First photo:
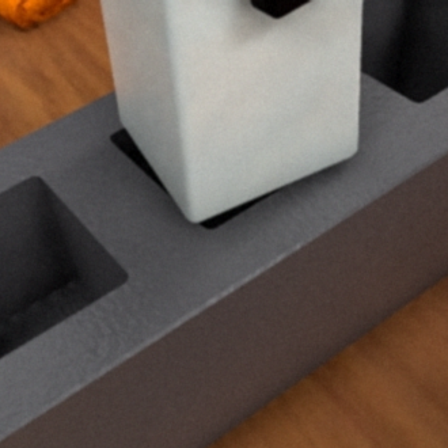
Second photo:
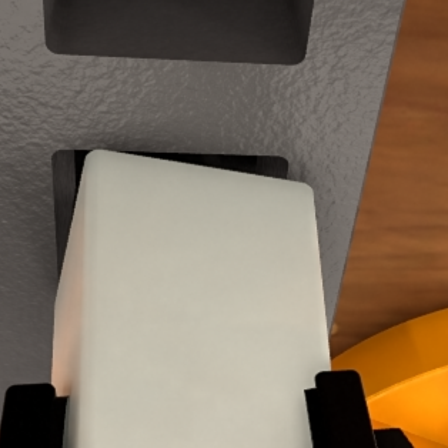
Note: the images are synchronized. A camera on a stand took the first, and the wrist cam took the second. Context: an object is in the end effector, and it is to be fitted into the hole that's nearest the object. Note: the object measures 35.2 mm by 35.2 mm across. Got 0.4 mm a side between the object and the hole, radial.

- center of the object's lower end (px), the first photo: [233, 137]
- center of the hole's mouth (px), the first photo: [227, 139]
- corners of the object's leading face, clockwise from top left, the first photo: [118, 121], [267, 62], [360, 155], [191, 228]
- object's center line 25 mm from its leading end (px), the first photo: [224, 16]
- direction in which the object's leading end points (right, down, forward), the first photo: [0.11, 0.56, 0.82]
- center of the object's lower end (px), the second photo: [179, 245]
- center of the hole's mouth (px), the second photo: [168, 239]
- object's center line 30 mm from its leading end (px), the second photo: [183, 399]
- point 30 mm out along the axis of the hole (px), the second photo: [168, 389]
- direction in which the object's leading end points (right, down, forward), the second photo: [-0.10, -0.63, 0.77]
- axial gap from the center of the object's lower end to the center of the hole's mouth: 1.4 mm
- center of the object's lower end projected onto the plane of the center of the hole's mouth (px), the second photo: [179, 239]
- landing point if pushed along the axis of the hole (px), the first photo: [233, 143]
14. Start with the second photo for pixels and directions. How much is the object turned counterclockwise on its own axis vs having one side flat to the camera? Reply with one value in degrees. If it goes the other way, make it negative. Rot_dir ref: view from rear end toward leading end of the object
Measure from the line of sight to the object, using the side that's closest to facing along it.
-14
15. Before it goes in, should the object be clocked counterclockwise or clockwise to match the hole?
counterclockwise
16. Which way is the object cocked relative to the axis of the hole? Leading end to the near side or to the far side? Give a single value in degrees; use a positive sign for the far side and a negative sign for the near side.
-1
